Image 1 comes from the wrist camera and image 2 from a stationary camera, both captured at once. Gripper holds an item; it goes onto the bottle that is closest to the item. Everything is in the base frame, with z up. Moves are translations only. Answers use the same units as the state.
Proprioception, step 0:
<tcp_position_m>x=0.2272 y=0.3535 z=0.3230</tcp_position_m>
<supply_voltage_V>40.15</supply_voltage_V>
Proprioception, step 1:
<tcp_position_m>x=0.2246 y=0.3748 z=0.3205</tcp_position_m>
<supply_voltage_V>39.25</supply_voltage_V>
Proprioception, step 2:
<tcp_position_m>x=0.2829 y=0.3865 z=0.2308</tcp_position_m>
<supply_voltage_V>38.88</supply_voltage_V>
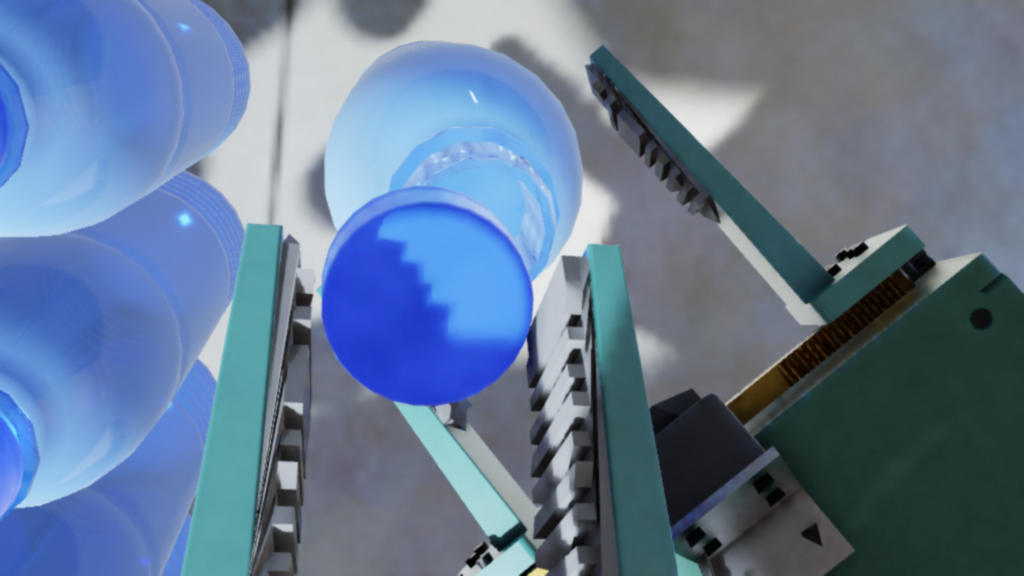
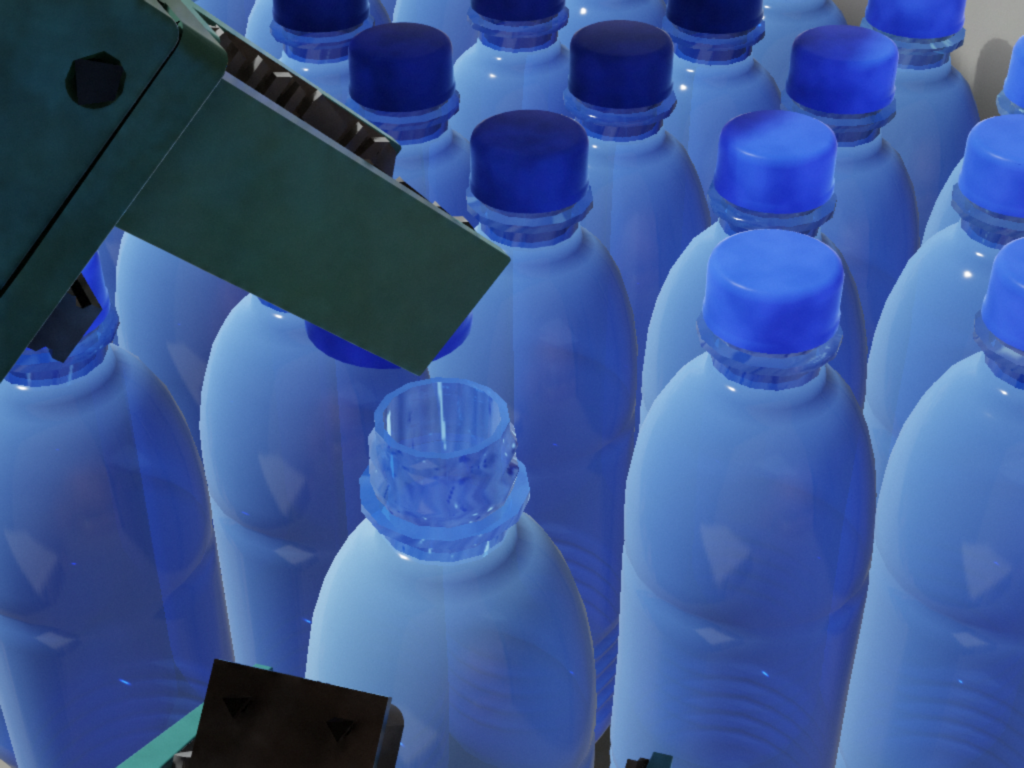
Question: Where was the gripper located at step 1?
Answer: x=0.2246 y=0.3748 z=0.3205

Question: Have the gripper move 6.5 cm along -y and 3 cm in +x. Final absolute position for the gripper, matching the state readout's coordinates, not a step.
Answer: x=0.3129 y=0.3215 z=0.2308

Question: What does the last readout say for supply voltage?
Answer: 38.88 V
